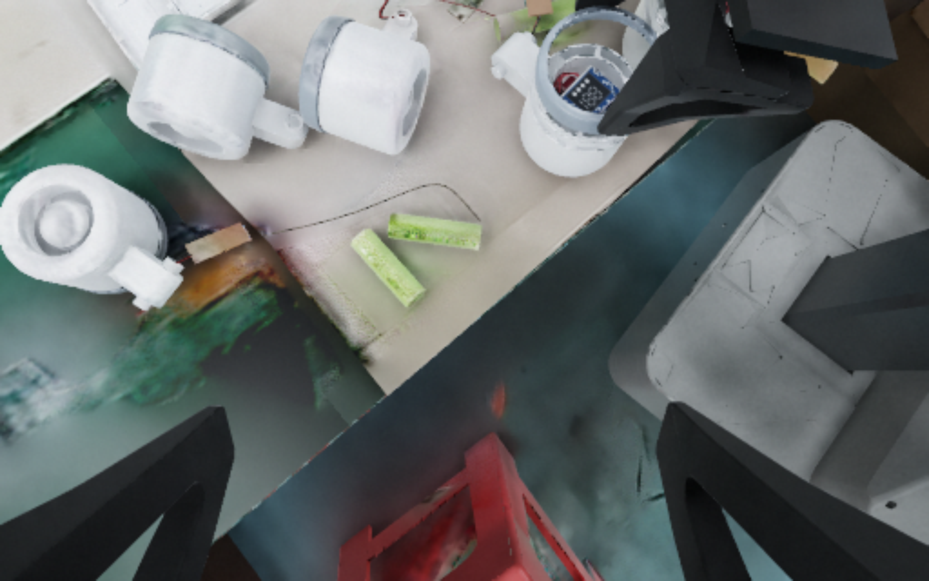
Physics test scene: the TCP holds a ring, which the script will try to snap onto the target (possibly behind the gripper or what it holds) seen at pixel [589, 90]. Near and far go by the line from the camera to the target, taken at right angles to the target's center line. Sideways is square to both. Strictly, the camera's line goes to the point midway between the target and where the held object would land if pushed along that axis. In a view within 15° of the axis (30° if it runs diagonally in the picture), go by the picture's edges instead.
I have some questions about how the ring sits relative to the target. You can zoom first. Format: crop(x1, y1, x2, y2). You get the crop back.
crop(490, 0, 690, 200)
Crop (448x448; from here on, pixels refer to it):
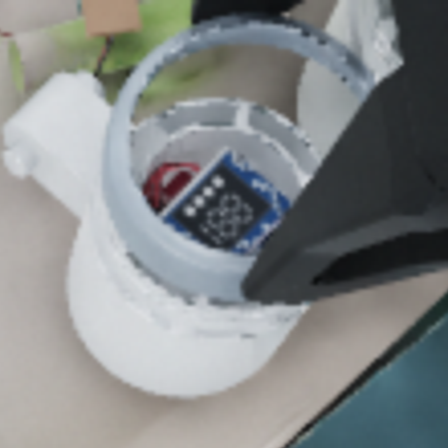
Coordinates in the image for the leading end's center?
[242, 167]
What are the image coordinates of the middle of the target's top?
[223, 203]
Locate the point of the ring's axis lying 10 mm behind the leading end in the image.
[250, 141]
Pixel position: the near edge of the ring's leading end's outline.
[181, 289]
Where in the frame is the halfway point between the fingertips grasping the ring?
[241, 159]
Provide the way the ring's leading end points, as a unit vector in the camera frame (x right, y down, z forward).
[0.08, 0.14, 0.99]
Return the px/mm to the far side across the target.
4.2
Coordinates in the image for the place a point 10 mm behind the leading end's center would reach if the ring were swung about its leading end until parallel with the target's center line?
[255, 141]
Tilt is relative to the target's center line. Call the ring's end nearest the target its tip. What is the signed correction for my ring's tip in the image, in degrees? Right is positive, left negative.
-5.5°
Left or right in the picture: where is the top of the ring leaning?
Left
